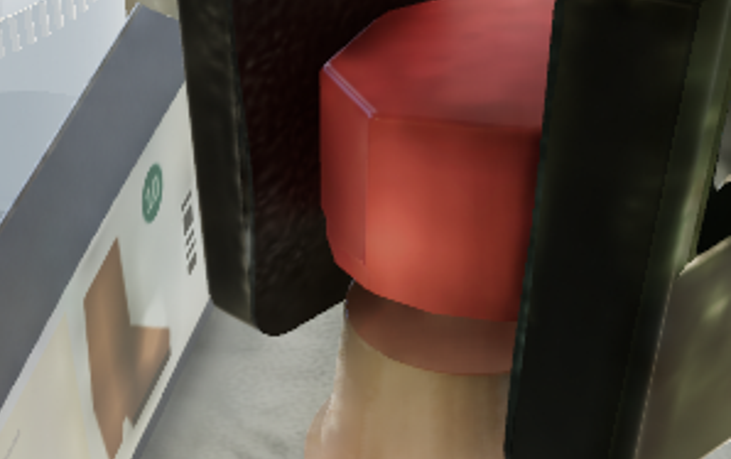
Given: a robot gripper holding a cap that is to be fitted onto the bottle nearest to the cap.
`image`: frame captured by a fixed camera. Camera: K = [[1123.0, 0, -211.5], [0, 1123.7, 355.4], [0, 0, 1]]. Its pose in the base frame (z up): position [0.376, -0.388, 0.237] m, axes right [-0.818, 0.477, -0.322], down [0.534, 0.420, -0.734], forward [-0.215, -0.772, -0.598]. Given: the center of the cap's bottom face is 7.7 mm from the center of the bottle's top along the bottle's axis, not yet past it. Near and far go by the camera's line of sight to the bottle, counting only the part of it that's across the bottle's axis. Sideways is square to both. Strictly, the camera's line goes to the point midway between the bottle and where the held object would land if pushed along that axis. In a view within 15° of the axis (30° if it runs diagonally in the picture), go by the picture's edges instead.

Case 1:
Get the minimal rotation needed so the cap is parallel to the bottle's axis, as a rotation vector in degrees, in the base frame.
[-2, 5, 0]
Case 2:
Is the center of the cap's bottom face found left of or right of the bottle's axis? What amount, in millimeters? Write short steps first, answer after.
Bottom at (504, 227), bottle at (468, 299)
Gap along the axis ≈ 7.7 mm
Pushed straight on, it lands at (499, 304)
Its miss has a component of 31.2 px right
Scale that way ≈ 14.5 px/mm
Offset = 31.2 / 14.5 = 2.2 mm
Answer: 2.2 mm right
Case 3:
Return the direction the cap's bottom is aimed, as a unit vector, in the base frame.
[0.09, 0.03, -1.00]
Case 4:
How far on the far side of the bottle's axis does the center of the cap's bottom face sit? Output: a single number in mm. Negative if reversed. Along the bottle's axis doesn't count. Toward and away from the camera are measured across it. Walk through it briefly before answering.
Bottom at (504, 227), bottle at (468, 299)
Gap along the axis ≈ 7.7 mm
Pushed straight on, it lands at (499, 304)
Its miss has a component of 4.9 px closer to the camera
Scale that way ≈ 8.02 px/mm
Offset = 4.9 / 8.02 = 0.6 mm
Answer: -0.6
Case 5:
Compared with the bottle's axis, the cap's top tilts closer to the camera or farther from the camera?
Farther
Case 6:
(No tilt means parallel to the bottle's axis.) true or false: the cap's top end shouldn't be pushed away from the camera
true
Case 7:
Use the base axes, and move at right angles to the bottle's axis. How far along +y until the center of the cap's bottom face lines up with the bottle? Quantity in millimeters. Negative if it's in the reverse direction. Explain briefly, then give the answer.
Move right ≈ -2.2 mm, along [-0.55, 0.83, 0.00]
Move farther from the camera ≈ 0.6 mm, along [-0.83, -0.55, 0.00]
y: -2.2 × 0.83 + 0.6 × -0.55 = -2.2 mm
Answer: -2.2
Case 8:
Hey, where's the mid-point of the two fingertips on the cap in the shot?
(473, 347)
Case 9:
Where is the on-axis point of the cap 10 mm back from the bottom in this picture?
(517, 107)
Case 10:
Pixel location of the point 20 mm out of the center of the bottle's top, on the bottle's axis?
(479, 83)
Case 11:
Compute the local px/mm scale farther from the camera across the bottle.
7.9
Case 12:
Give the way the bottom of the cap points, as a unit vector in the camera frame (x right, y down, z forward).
[0.27, 0.79, 0.55]
